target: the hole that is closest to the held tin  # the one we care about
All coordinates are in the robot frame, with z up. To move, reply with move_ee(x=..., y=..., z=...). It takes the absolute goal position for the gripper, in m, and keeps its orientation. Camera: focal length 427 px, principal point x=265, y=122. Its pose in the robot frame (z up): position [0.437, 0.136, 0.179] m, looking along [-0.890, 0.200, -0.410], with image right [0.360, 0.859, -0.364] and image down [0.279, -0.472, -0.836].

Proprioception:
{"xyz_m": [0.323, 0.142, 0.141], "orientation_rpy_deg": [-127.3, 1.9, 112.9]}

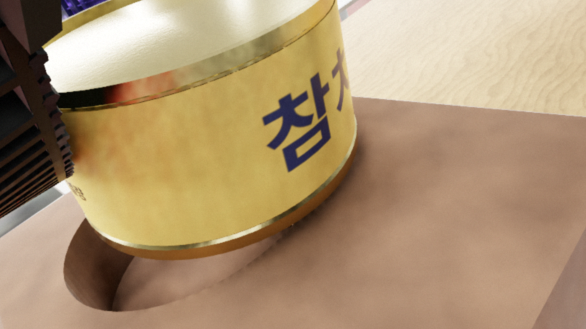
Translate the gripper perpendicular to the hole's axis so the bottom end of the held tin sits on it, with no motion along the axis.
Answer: move_ee(x=0.323, y=0.130, z=0.141)

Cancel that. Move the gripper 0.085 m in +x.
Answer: move_ee(x=0.408, y=0.142, z=0.141)
